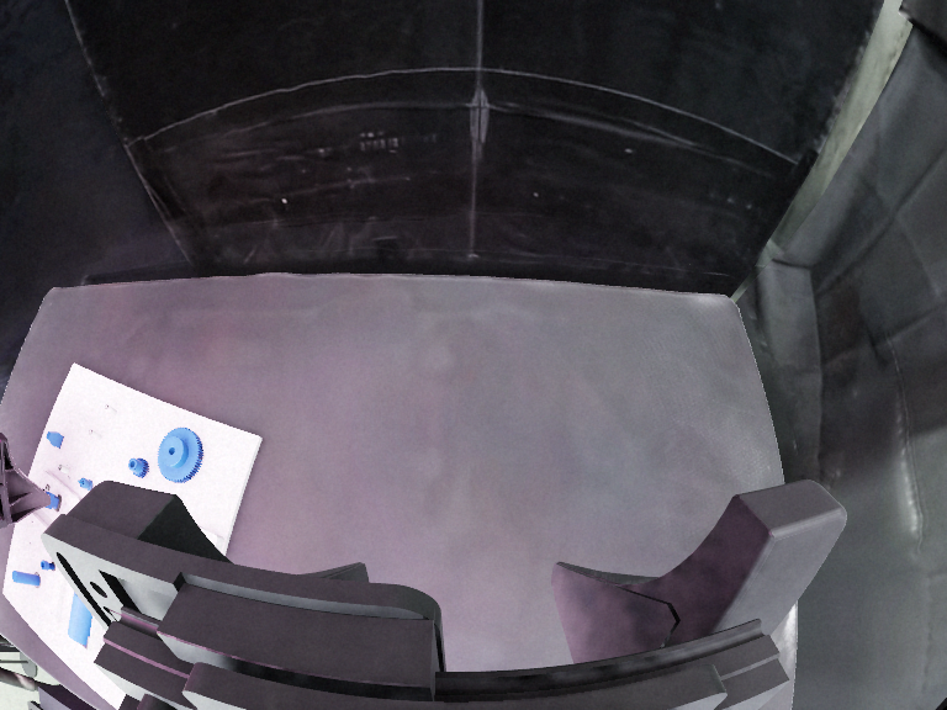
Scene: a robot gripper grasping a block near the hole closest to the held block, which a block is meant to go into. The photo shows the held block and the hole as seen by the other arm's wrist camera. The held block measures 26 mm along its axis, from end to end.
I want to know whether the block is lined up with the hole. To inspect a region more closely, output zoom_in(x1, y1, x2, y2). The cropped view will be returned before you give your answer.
zoom_in(0, 430, 130, 560)
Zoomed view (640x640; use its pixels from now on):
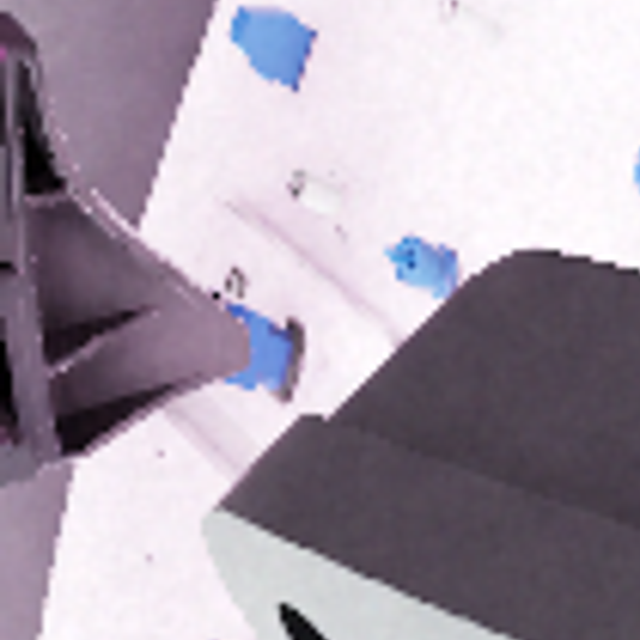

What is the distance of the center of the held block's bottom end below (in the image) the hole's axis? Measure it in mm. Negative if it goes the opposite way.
0.2

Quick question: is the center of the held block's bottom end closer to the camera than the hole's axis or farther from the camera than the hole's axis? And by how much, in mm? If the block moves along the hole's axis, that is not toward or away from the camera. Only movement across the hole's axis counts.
Unclear from this view: somewhere between 3.0 mm closer and 10.0 mm farther. I'd look again from closer, or from another side.

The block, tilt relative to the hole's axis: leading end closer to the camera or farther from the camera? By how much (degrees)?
Unclear from this view: somewhere between 11.0 degrees closer and 19.0 degrees farther. I'd look again from closer, or from another side.

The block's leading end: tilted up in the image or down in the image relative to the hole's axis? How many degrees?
Unclear from this view: probably between 23.0 degrees up and 7.0 degrees down. I'd look again from closer, or from another side.
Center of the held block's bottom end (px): [281, 359]
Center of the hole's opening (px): [289, 361]
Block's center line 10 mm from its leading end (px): [254, 349]
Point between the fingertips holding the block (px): [235, 332]
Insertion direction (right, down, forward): [-0.03, 0.49, 0.87]
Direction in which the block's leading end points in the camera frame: [-0.03, 0.50, 0.87]
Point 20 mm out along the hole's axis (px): [235, 341]
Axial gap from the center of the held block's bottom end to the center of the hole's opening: 2.9 mm
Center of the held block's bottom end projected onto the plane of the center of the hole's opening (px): [289, 361]
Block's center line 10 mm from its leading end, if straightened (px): [254, 349]
